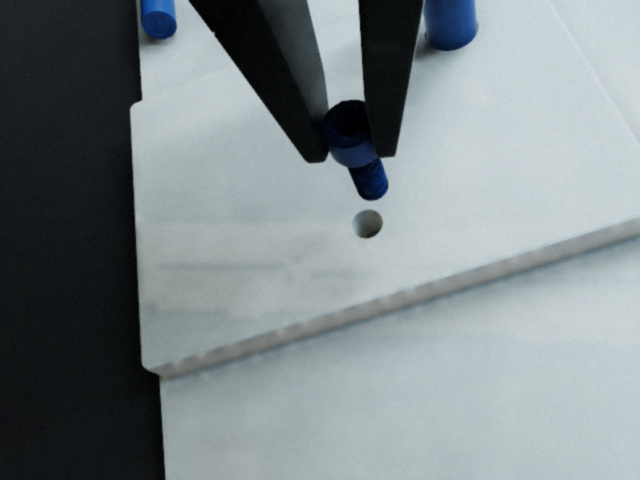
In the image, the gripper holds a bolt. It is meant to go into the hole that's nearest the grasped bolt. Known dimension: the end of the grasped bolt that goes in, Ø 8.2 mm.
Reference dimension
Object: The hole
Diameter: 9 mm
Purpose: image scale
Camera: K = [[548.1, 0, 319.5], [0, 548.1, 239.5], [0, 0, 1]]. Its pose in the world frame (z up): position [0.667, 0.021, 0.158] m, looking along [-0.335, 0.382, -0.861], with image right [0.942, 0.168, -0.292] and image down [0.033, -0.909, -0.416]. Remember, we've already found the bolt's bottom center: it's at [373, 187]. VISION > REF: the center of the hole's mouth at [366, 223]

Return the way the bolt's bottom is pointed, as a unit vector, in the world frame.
[-0.03, 0.02, -1.00]
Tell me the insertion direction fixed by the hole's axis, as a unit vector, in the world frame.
[0.00, 0.00, -1.00]
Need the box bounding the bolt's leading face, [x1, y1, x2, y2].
[357, 174, 389, 201]
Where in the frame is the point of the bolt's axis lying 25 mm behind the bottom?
[353, 133]
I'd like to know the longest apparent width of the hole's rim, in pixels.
31 px
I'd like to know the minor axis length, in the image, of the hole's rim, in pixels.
27 px
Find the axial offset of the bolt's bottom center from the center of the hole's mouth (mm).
17 mm
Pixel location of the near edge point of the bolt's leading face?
[379, 200]
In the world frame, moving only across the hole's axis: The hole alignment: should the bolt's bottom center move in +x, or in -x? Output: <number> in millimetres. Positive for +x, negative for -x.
-5
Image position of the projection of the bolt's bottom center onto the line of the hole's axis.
[352, 194]
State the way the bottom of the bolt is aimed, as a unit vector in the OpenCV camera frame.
[0.26, 0.40, 0.88]
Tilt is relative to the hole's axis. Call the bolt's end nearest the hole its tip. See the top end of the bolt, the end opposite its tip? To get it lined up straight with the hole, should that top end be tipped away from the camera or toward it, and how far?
Away from the camera, 2 degrees.
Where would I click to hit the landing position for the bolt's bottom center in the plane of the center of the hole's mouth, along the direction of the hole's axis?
[385, 217]
